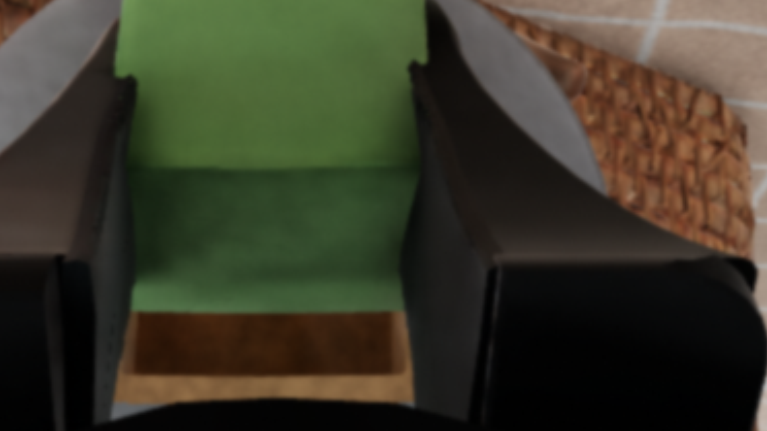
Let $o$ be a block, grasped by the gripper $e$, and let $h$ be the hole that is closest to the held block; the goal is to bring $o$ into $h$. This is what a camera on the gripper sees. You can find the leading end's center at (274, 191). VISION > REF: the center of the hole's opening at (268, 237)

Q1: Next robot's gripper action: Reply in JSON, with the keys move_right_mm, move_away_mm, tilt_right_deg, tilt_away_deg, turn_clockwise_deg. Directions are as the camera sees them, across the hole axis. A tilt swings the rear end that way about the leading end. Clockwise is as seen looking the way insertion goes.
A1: {"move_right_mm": -0.3, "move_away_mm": -2.2, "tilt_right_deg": 2, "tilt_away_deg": -10, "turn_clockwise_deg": 0}
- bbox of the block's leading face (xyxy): [129, 80, 409, 315]
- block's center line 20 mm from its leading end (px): (274, 104)
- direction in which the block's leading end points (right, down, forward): [-0.07, 0.64, 0.76]
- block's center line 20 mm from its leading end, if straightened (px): (277, 129)
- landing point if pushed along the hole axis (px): (272, 221)
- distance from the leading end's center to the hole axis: 2.2 mm
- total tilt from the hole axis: 10°
